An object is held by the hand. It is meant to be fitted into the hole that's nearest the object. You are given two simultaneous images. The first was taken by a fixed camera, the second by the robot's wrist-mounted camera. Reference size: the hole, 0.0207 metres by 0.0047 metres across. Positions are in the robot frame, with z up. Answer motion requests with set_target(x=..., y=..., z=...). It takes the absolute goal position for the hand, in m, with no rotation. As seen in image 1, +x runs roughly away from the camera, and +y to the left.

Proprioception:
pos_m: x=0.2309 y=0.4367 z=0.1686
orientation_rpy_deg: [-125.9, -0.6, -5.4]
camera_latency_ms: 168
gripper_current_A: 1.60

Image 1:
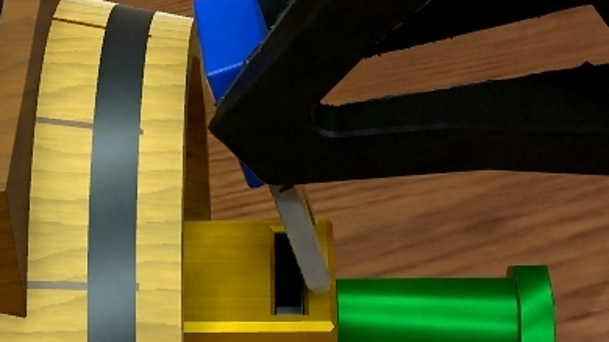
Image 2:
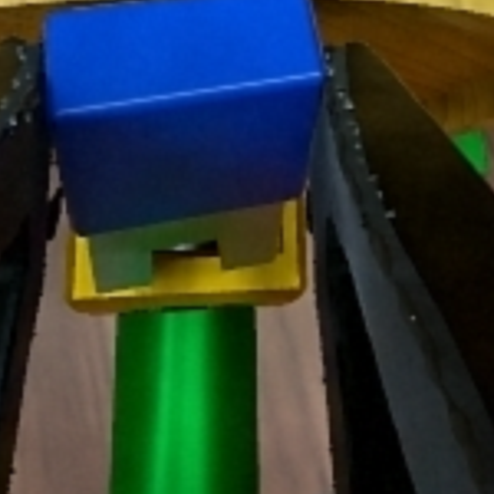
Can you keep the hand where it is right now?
set_target(x=0.2309, y=0.4367, z=0.1686)

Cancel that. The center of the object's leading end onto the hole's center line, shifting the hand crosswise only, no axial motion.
set_target(x=0.2314, y=0.4412, z=0.1686)
